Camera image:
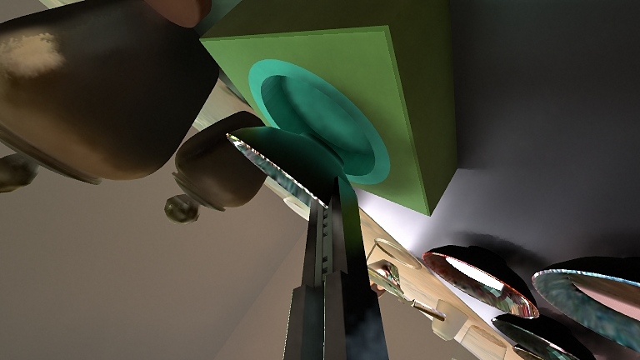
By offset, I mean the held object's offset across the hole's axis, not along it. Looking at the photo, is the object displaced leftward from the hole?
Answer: No
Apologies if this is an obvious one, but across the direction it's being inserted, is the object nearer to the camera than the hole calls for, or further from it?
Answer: further
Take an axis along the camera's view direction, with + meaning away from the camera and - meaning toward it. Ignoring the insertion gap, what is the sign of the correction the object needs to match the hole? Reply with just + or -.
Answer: -
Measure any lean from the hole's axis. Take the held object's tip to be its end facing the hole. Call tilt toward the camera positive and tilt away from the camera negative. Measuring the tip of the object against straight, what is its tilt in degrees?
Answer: +7°
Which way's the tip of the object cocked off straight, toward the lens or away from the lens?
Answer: Toward
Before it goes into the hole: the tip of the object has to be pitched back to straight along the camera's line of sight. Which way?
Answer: Away from the lens
